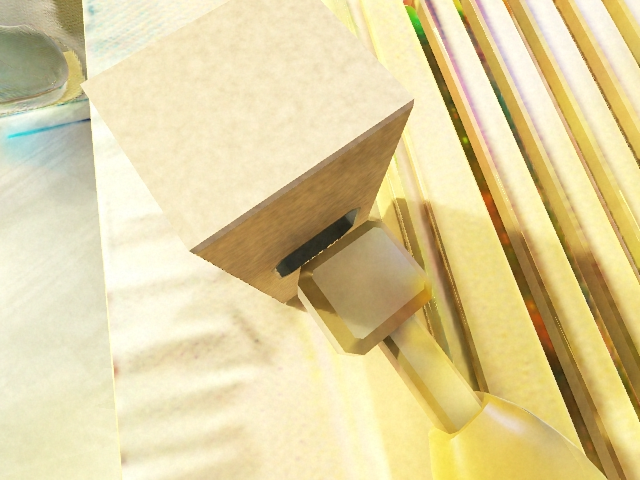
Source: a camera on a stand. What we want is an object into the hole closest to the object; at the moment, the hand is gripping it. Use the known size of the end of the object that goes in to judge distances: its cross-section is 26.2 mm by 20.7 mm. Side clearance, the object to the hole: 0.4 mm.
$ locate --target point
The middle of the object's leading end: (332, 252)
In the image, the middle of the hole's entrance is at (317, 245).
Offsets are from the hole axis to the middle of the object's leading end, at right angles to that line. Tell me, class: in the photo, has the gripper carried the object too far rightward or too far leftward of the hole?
It has carried it too far rightward.
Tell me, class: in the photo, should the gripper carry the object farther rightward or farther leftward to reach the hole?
It should carry it farther leftward.
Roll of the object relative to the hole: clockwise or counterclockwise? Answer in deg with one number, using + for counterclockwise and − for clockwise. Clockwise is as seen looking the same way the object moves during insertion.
-7
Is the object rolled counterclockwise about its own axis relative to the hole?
no
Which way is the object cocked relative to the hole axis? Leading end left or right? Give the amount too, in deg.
1° left
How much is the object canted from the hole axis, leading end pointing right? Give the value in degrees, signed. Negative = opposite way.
-1
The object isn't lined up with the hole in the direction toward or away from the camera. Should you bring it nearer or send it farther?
Farther
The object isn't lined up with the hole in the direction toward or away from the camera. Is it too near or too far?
Too near
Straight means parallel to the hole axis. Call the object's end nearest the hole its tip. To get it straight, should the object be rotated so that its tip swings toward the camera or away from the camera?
Toward the camera
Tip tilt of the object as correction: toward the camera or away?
As correction, the tip should be tilted 2° toward the camera.
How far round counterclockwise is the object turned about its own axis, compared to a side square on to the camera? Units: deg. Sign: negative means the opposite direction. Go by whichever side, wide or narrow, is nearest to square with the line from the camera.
-16
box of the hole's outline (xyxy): [272, 205, 358, 279]
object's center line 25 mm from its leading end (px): (397, 333)
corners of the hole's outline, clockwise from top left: (272, 266), (358, 205), (351, 229), (283, 279)
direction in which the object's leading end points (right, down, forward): [-0.60, -0.76, 0.25]
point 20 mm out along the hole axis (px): (361, 303)
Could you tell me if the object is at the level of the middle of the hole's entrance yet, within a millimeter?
no
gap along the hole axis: 5.5 mm
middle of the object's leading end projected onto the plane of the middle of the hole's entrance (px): (319, 235)
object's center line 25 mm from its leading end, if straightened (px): (395, 334)
